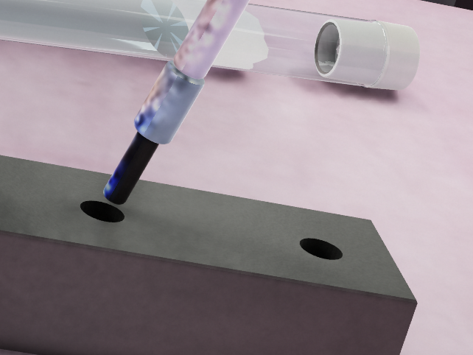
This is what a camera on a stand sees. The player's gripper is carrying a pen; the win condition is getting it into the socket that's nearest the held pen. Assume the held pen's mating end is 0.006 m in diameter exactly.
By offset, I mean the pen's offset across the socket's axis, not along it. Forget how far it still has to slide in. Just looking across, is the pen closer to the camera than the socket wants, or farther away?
farther away
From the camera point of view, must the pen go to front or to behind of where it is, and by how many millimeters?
To front, 4.4 mm
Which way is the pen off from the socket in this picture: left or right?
right
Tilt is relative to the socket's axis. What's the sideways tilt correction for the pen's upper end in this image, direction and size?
Left, 13°
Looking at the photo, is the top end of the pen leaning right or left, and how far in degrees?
Right, 13°
